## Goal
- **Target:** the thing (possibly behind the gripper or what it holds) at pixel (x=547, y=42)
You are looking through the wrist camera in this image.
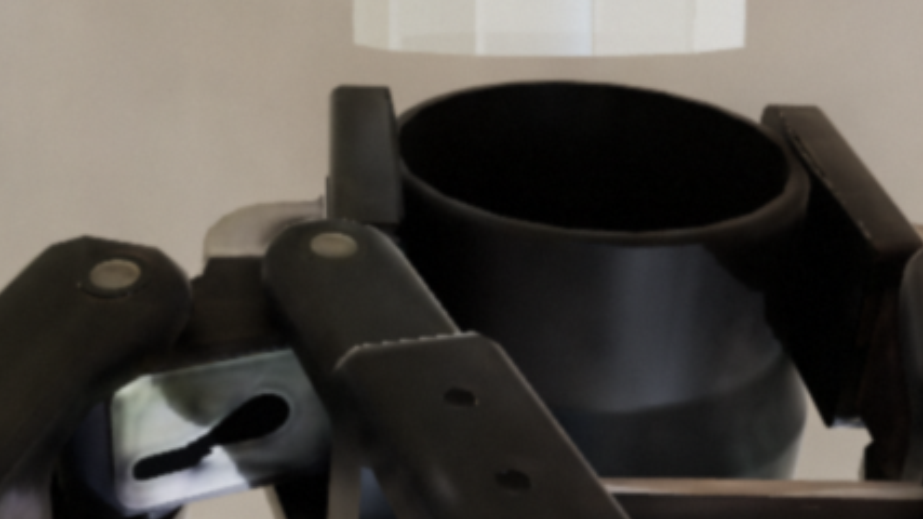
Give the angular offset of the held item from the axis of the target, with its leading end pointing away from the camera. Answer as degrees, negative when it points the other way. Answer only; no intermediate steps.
-14

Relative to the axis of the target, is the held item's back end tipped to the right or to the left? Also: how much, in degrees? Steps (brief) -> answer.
Leading end at (590, 147)
30 mm back along its center line: (571, 382)
If it were straight, that would be at (585, 410)
The difference has a component of 13.3 px to the left
At about 8.73 px/mm, that's 13.3 / 8.73 = 1.5 mm
Its back end leans asin(1.5 / 30) = 3° that way, so its leading end points to the right
Answer: 3° left

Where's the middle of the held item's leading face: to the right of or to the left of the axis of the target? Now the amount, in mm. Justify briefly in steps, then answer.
Leading end at (590, 147), target at (547, 42)
Gap along the axis ≈ 11.6 mm
Pushed straight on, it lands at (592, 41)
Its miss has a component of 44.9 px to the right
Scale that way ≈ 9.31 px/mm
Offset = 44.9 / 9.31 = 4.8 mm
Answer: 4.8 mm right

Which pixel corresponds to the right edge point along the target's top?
(745, 44)

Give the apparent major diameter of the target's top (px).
388

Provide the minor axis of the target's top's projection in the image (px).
25

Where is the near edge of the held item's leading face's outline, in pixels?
(589, 240)

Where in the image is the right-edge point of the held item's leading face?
(808, 161)

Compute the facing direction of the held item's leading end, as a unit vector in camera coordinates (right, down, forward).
[0.02, -0.93, -0.37]

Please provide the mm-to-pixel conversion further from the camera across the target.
0.6

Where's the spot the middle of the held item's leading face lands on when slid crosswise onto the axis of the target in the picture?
(546, 150)
